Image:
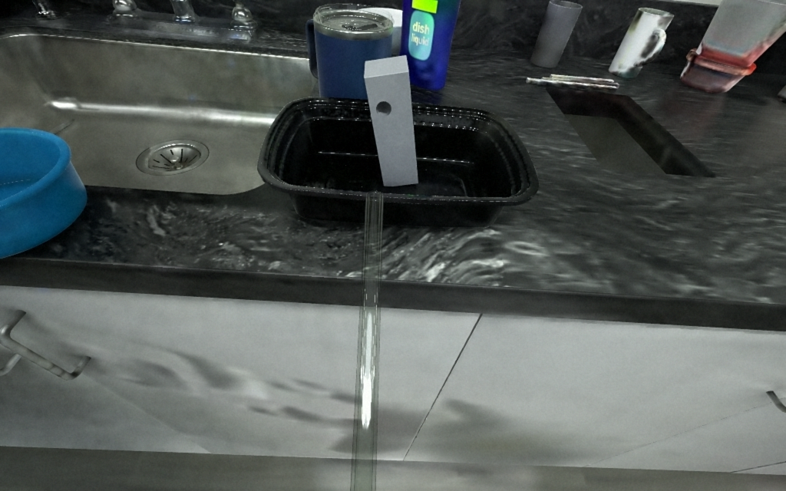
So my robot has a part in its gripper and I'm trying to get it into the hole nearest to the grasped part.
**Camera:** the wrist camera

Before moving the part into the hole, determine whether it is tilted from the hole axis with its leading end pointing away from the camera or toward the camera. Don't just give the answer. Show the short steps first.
If it were straight, the part would be seen about 39° from end-on
It's seen about 59° from end-on
Its tail end leans 59 - 39 = 20° away from the camera, so its leading end points toward the camera
=> toward
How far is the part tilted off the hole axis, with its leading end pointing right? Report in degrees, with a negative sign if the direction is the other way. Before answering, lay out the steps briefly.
Leading end at (374, 195)
50 mm back along its center line: (371, 279)
If it were straight, that would be at (374, 262)
The difference has a component of 3.5 px left
At about 2.04 px/mm, that's 3.5 / 2.04 = 1.7 mm
Its tail end leans asin(1.7 / 50) = 2° that way, so its leading end points right
=> 2
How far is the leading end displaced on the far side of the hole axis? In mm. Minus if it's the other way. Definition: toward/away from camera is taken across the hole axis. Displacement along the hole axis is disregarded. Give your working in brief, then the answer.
Leading end at (374, 195), hole at (383, 109)
Gap along the axis ≈ 113.1 mm
Pushed straight in, it lands at (375, 105)
Its miss has a component of 3.0 px toward the camera
Scale that way ≈ 1.22 px/mm
Offset = 3.0 / 1.22 = 2.5 mm
=> -2.5
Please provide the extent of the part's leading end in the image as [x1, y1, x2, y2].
[365, 190, 383, 199]
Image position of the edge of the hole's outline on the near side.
(383, 101)
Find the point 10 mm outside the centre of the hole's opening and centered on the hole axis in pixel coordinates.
(383, 114)
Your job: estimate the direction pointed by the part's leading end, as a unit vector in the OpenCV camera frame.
[0.01, -0.92, 0.39]
